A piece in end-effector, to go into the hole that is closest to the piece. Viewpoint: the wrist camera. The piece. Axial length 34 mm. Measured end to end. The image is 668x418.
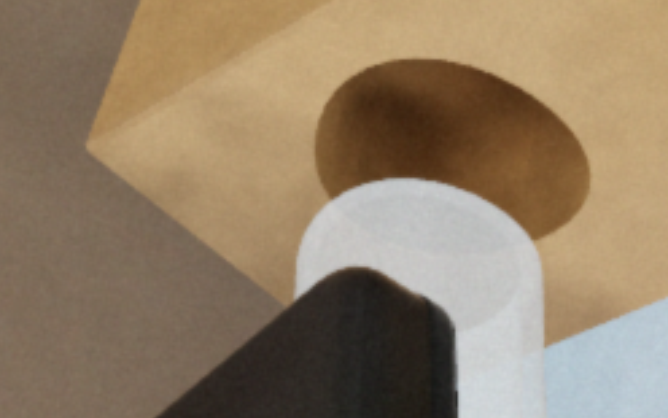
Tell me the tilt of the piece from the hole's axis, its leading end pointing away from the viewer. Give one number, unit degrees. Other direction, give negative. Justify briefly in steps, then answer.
If it were straight, the piece would be seen about 51° from end-on
It's seen about 45° from end-on
Its rear end leans 51 - 45 = 6° toward the viewer, so its leading end points away from the viewer
Answer: 6
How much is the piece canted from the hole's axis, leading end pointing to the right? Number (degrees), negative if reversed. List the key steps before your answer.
Leading end at (415, 269)
10 mm back along its center line: (414, 386)
If it were straight, that would be at (390, 394)
The difference has a component of 21.8 px to the right
At about 16.53 px/mm, that's 21.8 / 16.53 = 1.3 mm
Its rear end leans asin(1.3 / 10) = 7° that way, so its leading end points to the left
Answer: -7
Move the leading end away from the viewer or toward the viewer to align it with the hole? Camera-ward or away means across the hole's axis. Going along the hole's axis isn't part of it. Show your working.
Leading end at (415, 269), hole at (447, 164)
Gap along the axis ≈ 3.6 mm
Pushed straight in, it lands at (423, 228)
Its miss has a component of 68.0 px away from the viewer
Scale that way ≈ 10.38 px/mm
Offset = 68.0 / 10.38 = 6.6 mm
Answer: toward
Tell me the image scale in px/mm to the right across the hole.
15.9
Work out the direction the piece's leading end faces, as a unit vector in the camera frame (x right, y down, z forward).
[-0.03, -0.69, 0.72]
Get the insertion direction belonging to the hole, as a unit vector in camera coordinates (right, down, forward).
[0.12, -0.75, 0.65]
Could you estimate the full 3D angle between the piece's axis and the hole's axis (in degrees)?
10°
